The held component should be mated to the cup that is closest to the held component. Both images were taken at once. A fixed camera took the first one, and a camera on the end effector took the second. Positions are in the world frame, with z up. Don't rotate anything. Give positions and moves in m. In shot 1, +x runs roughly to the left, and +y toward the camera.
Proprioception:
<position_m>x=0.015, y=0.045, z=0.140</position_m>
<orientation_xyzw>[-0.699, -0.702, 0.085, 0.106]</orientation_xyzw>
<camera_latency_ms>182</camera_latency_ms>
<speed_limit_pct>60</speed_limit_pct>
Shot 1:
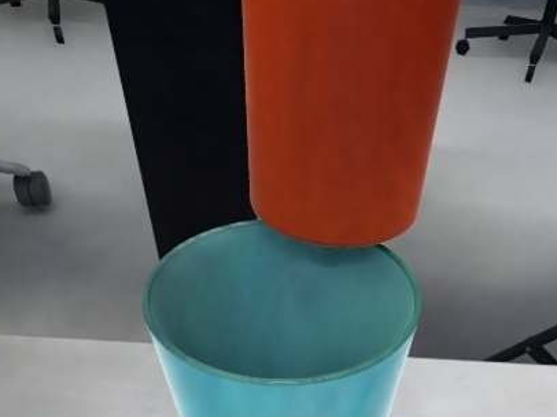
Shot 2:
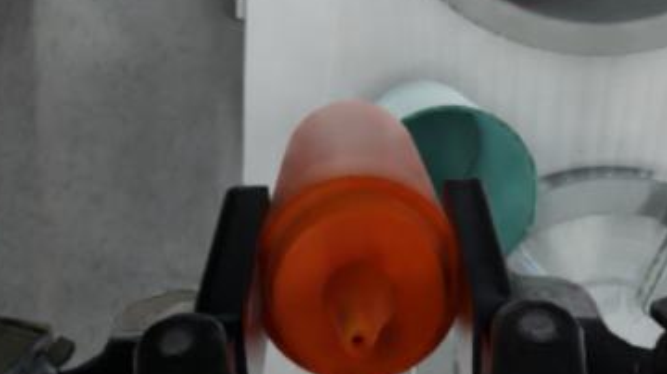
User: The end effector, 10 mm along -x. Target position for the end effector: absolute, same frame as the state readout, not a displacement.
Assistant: x=0.005, y=0.045, z=0.140
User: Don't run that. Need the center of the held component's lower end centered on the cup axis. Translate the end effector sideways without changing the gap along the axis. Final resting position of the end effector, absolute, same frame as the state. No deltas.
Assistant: x=0.025, y=0.070, z=0.140
